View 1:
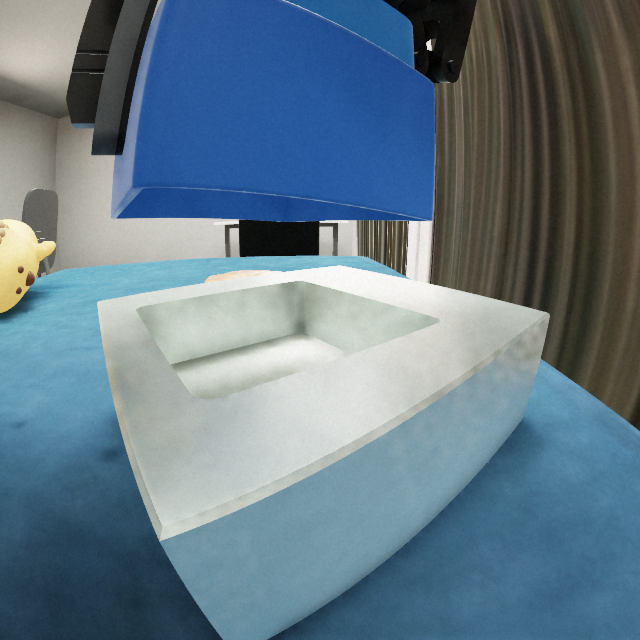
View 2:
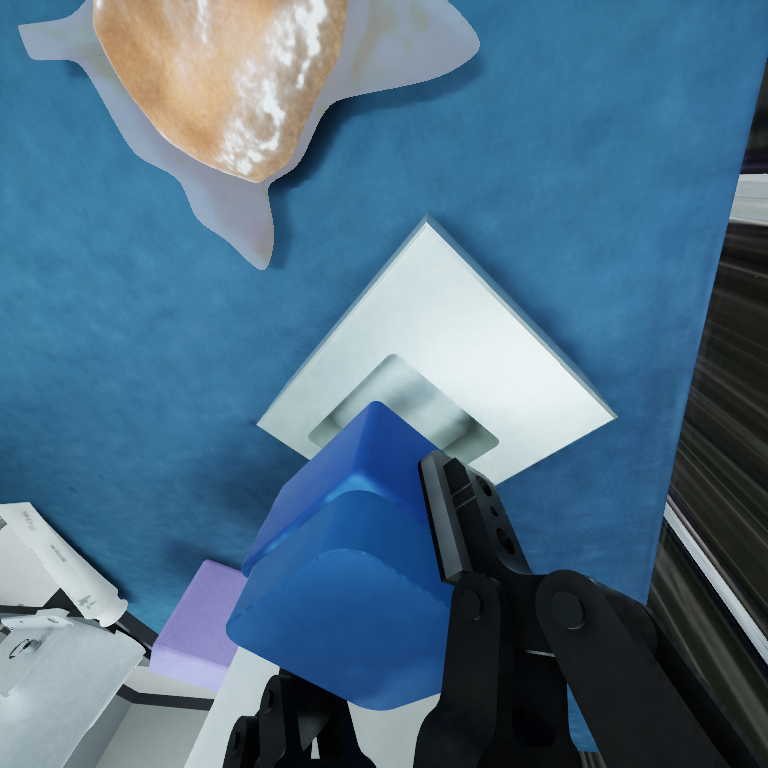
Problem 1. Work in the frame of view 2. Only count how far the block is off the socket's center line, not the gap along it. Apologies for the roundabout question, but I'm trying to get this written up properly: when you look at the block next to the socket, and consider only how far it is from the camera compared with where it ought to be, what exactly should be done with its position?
Move it closer to the camera

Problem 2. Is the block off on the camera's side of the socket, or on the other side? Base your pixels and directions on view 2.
the other side

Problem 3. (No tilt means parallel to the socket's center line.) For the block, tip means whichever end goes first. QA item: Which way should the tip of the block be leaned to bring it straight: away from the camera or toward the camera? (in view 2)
The tip should be leaned 5° toward the camera.

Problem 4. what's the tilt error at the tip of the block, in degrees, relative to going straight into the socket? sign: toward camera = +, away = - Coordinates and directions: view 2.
-5°

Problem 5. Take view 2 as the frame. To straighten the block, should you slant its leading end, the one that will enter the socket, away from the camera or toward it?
toward

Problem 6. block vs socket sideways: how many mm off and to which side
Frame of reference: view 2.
3.3 mm, left

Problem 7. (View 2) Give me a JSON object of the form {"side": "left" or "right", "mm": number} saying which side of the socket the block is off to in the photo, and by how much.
{"side": "left", "mm": 3.3}
